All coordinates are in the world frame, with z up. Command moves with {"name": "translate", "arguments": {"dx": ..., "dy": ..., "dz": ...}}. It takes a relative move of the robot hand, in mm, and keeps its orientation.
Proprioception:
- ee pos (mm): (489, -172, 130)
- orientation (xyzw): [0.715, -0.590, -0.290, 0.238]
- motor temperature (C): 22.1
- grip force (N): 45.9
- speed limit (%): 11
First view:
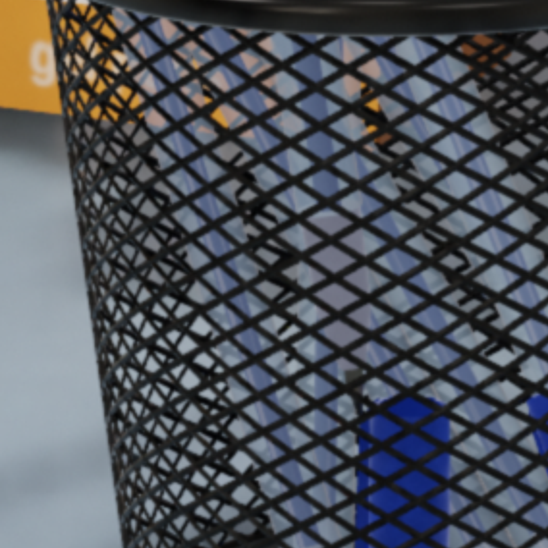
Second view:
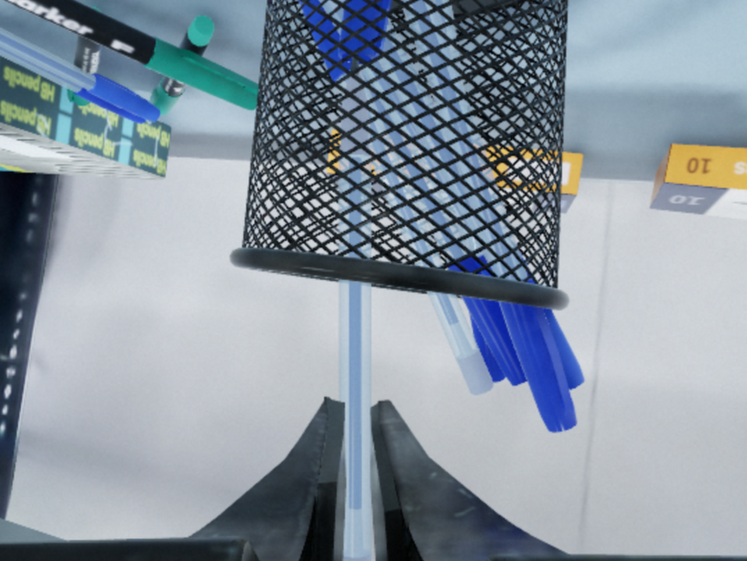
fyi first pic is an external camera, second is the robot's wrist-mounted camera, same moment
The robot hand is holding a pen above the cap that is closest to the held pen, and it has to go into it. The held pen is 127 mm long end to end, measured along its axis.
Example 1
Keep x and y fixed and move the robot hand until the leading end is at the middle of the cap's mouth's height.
{"name": "translate", "arguments": {"dx": 0, "dy": 0, "dz": -2}}
